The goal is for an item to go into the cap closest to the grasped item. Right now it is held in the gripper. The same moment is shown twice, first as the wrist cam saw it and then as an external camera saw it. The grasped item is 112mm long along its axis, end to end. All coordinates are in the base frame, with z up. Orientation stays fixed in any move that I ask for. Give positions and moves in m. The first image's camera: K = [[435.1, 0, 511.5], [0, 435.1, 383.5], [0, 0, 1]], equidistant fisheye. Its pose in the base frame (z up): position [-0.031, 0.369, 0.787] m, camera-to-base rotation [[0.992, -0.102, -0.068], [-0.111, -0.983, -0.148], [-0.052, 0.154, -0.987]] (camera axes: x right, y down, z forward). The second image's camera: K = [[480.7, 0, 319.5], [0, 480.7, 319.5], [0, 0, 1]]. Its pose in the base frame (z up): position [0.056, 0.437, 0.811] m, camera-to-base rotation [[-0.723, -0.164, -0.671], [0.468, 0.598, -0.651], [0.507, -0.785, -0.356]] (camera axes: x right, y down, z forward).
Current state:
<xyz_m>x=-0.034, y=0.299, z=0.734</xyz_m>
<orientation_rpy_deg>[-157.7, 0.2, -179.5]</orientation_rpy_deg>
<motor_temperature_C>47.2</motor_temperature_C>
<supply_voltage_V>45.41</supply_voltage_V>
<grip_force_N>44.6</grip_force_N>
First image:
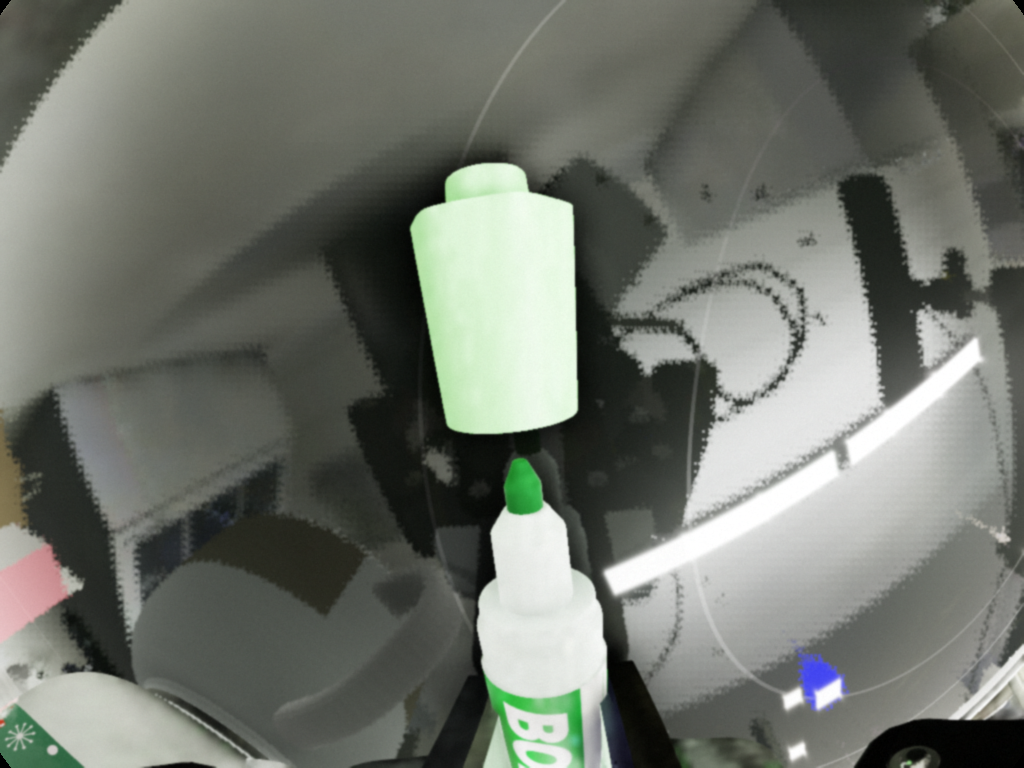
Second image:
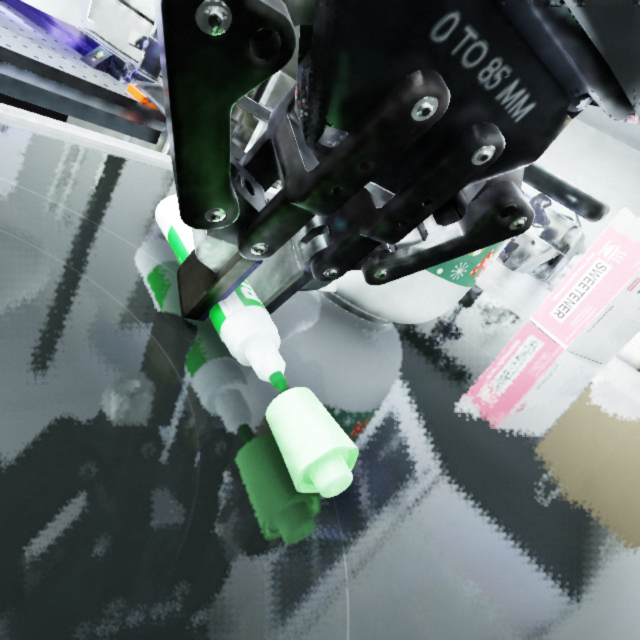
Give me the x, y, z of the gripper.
x=-0.034, y=0.299, z=0.734
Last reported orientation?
[-157.7, 0.2, -179.5]
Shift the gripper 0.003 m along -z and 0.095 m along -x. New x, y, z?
x=-0.129, y=0.299, z=0.731
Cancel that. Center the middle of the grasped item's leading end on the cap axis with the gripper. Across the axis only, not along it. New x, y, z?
x=-0.034, y=0.299, z=0.732
